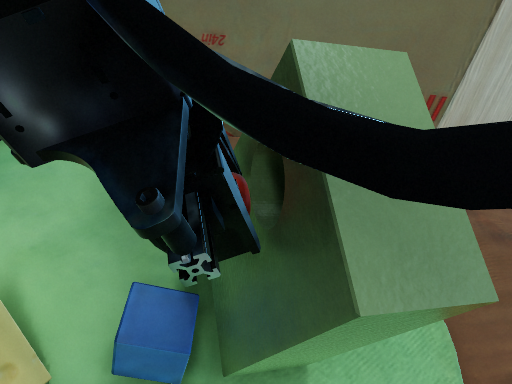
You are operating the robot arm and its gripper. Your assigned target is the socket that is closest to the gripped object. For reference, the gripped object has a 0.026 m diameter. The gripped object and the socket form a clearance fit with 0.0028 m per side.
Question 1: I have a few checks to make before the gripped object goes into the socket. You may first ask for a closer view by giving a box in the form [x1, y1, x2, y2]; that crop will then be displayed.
[160, 80, 390, 310]
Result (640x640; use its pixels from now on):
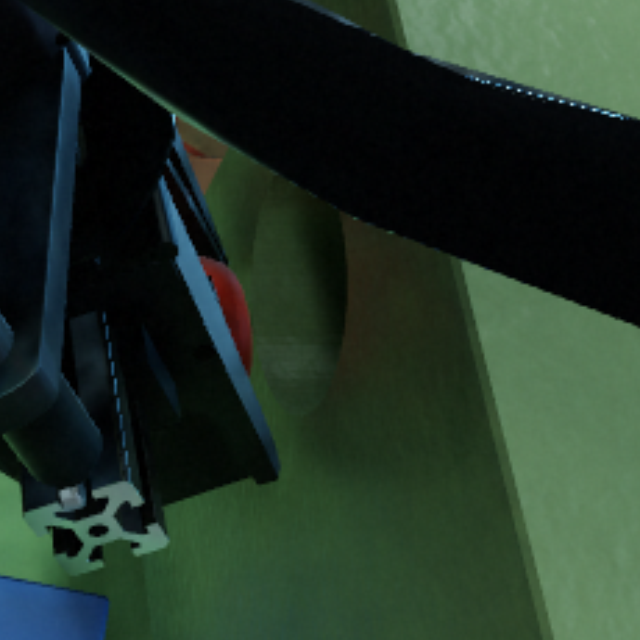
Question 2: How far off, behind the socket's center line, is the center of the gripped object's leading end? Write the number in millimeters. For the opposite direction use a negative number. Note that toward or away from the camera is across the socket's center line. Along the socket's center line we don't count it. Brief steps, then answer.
Leading end at [248, 325], socket at [294, 285]
Gap along the axis ≈ 3.1 mm
Pushed straight in, it lands at [271, 324]
Its miss has a component of 23.7 px away from the viewer
Scale that way ≈ 2.87 px/mm
Offset = 23.7 / 2.87 = 8.3 mm
Answer: 8.3
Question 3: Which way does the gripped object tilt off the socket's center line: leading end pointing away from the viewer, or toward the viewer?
Toward
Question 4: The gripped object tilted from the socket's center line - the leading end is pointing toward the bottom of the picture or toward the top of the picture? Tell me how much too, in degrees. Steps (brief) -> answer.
Leading end at [248, 325]
10 mm back along its center line: [170, 336]
If it were straight, that would be at [172, 325]
The difference has a component of 10.7 px toward the bottom of the picture
At about 7.98 px/mm, that's 10.7 / 7.98 = 1.3 mm
Its tail end leans asin(1.3 / 10) = 7° that way, so its leading end points toward the top of the picture
Answer: Up, 7 degrees
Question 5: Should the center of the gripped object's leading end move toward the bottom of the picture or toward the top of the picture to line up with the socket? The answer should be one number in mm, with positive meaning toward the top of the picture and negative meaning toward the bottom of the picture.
4.9
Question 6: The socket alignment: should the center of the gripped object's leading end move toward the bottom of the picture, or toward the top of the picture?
Up
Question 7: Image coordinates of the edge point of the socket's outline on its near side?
[347, 283]
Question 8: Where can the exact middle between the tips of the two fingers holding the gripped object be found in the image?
[172, 384]
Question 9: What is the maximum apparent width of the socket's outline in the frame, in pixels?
260 px
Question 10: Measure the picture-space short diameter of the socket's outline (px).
96 px
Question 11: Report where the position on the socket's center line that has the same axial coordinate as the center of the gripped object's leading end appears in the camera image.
[270, 285]
